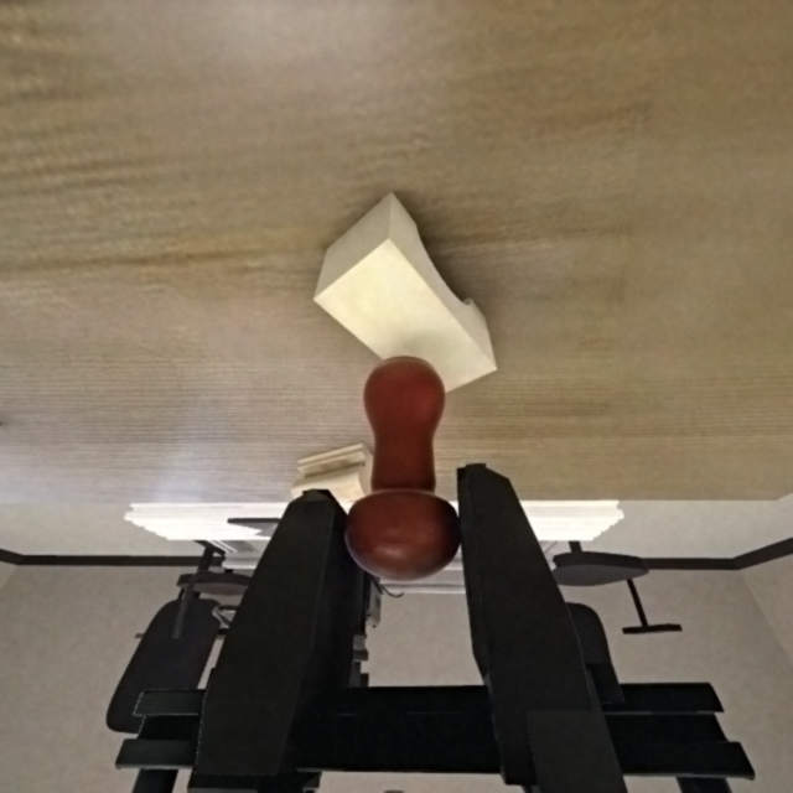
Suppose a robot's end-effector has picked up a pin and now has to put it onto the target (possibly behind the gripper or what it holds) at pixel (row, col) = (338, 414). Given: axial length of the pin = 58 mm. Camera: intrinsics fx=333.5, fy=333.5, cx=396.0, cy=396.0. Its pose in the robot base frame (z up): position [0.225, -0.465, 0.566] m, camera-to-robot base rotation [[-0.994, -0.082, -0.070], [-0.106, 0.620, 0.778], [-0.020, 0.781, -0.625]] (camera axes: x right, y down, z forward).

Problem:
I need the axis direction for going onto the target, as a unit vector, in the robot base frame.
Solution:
[0.00, 0.00, -1.00]

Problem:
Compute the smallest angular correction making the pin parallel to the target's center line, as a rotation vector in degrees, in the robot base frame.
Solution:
[3, 0, 0]

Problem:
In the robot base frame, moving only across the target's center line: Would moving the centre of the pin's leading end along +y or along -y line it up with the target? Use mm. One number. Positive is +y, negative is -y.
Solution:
-8.5

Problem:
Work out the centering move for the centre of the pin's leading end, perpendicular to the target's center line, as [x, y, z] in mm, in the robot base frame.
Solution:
[-2.1, -8.5, 0.0]

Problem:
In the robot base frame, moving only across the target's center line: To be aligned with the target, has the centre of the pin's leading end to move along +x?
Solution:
no

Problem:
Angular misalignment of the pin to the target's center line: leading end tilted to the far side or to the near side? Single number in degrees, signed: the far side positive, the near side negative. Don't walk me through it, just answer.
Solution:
-3

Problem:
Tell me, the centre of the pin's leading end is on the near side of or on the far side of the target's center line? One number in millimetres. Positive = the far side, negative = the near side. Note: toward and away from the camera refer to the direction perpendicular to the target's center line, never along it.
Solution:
8.1

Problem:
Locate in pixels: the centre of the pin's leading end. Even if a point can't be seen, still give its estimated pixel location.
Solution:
[404, 377]

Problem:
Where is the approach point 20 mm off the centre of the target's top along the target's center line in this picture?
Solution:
[415, 385]

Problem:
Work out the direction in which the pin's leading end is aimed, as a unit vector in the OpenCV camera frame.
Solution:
[0.02, -0.82, 0.58]

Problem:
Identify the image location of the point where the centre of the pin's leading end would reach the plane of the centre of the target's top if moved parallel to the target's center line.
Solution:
[404, 356]

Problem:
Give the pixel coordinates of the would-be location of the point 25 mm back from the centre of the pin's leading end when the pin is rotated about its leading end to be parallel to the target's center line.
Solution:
[404, 444]
